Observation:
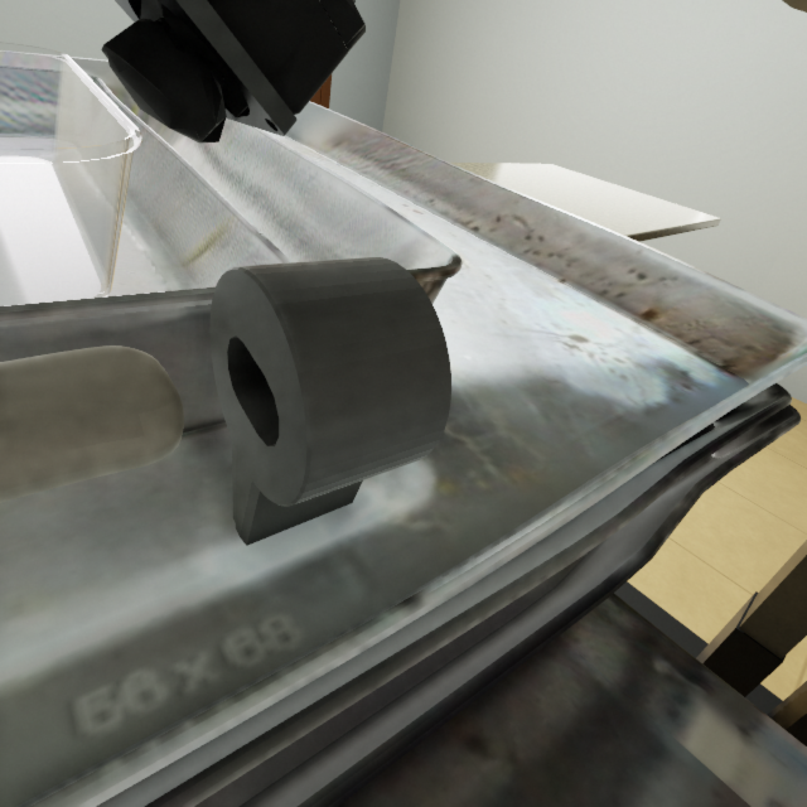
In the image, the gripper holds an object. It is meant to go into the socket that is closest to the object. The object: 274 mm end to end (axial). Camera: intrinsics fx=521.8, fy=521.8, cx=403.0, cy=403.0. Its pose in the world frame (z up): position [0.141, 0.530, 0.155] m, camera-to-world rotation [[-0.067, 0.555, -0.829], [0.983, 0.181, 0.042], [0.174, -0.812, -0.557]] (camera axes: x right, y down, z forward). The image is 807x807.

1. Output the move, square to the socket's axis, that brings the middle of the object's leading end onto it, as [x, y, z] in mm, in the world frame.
[1.9, 1.6, -1.2]
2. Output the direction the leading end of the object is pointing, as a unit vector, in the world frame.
[-0.67, 0.74, 0.02]
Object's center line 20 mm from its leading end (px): (52, 422)
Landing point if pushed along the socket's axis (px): (246, 380)
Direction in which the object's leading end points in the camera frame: [0.78, -0.25, 0.58]
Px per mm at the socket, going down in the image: 4.8
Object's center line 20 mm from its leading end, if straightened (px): (51, 418)
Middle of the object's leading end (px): (173, 394)
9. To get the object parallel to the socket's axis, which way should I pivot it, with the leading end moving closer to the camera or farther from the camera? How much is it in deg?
Closer, 1.4°
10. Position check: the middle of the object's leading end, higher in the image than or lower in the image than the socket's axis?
Higher
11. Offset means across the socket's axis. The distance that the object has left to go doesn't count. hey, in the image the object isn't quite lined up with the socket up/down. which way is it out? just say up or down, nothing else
up
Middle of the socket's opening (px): (251, 391)
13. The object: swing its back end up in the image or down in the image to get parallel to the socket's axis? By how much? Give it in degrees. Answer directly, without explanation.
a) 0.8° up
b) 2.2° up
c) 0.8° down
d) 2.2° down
b
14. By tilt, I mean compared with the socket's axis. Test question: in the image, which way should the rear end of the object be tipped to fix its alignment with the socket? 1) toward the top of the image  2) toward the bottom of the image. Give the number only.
1
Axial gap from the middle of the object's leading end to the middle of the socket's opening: 15 mm
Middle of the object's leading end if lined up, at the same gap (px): (177, 406)
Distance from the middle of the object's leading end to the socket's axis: 3 mm
